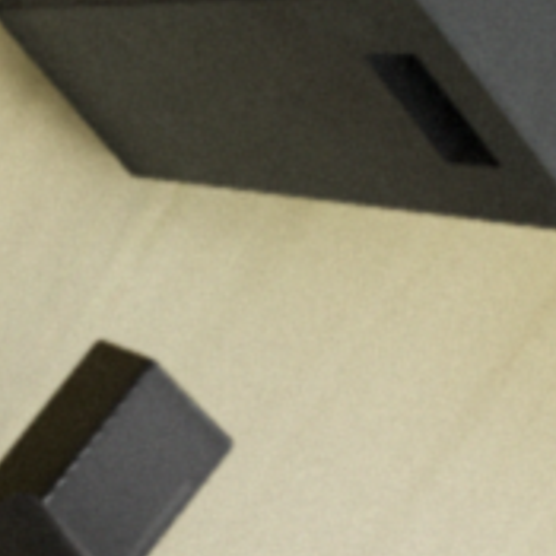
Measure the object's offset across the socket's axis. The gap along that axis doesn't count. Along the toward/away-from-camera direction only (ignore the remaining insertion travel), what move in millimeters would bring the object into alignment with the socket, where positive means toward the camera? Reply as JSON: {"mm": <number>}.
{"mm": 2.7}

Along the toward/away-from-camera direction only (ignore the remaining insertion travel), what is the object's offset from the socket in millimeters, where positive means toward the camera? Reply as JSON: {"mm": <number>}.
{"mm": -2.7}

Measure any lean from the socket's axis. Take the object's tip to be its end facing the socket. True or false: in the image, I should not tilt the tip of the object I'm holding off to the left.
True

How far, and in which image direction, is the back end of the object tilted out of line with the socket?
5.2° to the right

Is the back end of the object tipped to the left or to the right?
right
